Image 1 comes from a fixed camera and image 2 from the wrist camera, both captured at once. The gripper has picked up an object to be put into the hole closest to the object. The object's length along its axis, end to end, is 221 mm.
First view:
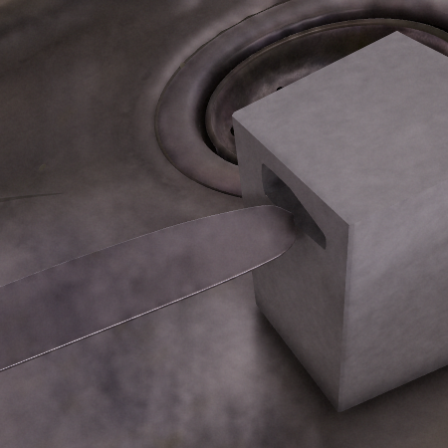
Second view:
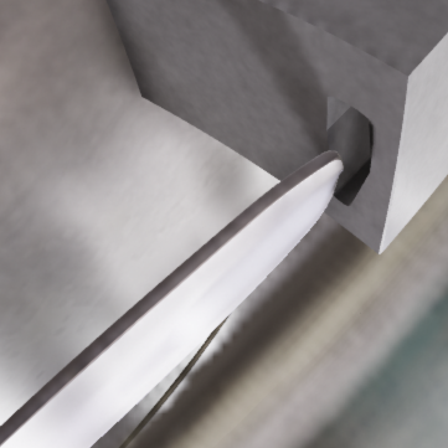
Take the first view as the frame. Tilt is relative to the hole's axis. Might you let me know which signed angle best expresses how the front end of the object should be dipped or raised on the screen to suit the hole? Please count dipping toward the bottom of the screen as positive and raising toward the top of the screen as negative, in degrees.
-4°
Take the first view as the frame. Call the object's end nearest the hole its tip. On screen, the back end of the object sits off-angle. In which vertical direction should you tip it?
Down
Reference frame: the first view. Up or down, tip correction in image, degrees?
Up 4°
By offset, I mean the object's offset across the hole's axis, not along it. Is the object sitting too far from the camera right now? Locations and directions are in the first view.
No
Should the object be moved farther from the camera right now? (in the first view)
Yes
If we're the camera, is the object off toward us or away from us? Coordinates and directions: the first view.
toward us
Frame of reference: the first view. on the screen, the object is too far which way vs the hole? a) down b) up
a
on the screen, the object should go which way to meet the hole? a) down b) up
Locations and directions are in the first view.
b
